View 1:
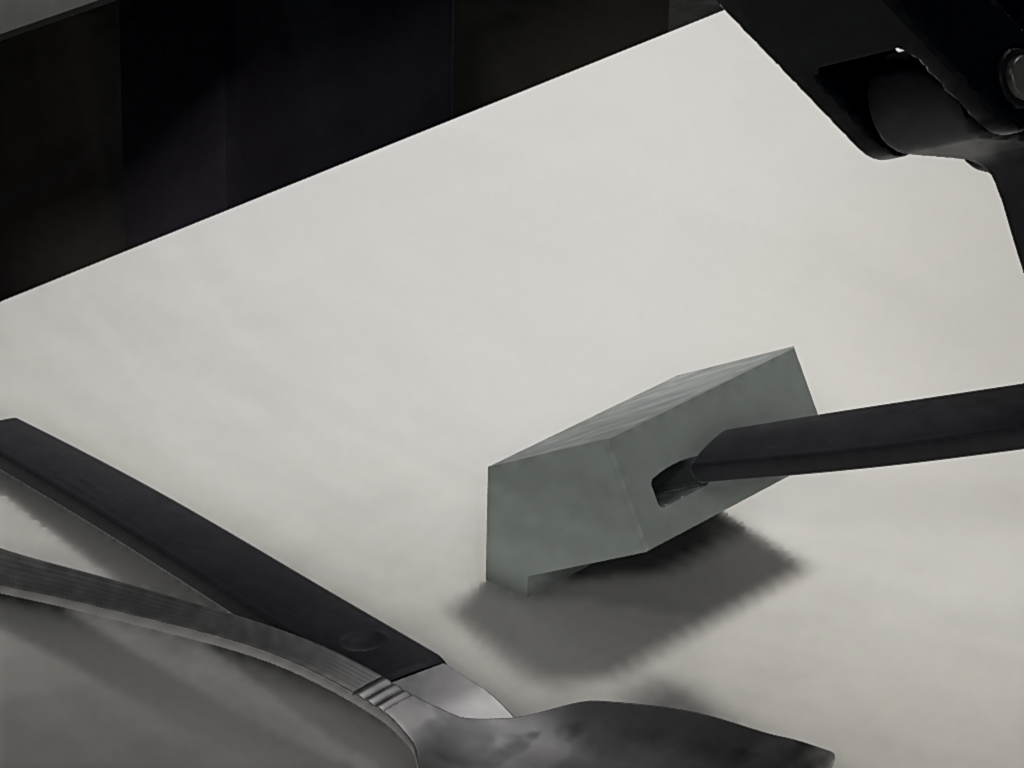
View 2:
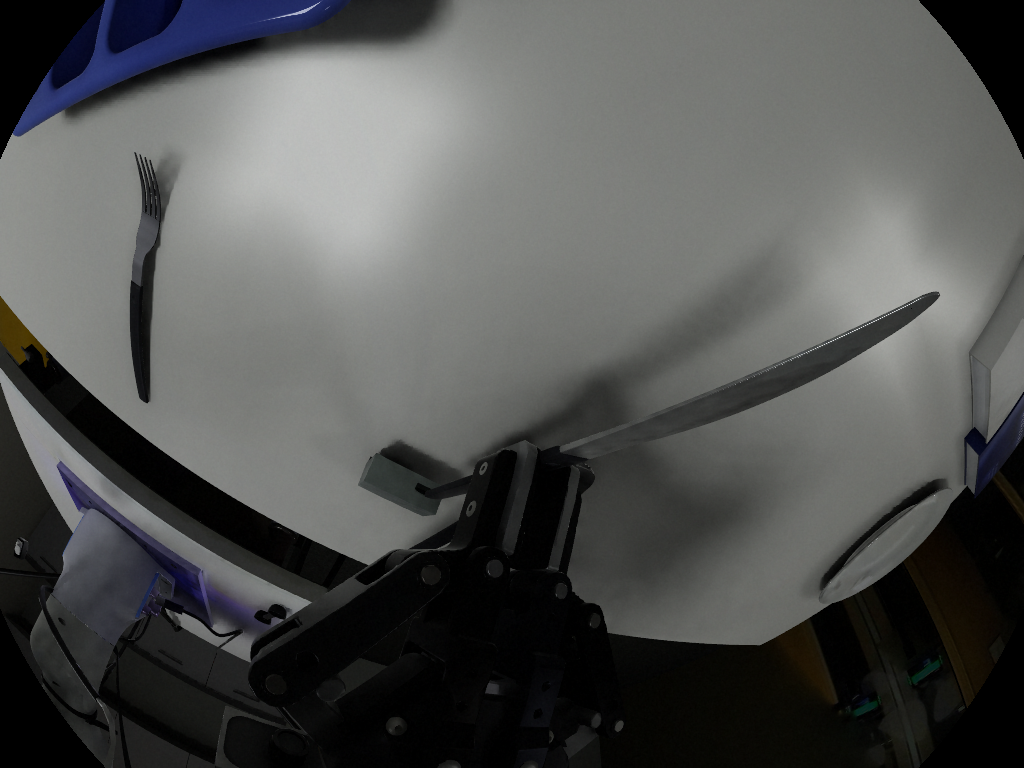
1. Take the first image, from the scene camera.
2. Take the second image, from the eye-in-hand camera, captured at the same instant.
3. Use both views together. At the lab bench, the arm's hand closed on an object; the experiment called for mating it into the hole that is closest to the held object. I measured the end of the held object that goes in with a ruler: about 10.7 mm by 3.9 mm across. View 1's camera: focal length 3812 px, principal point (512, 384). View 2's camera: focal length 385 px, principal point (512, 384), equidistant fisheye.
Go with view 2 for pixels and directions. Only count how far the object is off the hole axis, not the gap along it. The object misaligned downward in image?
Yes

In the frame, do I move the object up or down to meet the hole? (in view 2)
up

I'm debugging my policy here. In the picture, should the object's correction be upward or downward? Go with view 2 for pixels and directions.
Upward

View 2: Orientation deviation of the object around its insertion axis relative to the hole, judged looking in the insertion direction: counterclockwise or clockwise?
counterclockwise

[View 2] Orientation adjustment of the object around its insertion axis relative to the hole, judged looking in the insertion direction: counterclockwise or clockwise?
clockwise

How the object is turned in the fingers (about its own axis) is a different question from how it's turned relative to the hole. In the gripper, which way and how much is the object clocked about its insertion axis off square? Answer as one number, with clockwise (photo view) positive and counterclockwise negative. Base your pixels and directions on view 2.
-15.6°

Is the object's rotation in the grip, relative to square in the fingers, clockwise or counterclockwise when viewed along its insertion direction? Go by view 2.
Counterclockwise

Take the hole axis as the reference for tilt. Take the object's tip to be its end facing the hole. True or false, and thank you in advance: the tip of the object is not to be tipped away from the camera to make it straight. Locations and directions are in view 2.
False

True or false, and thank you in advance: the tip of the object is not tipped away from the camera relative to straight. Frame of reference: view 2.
True
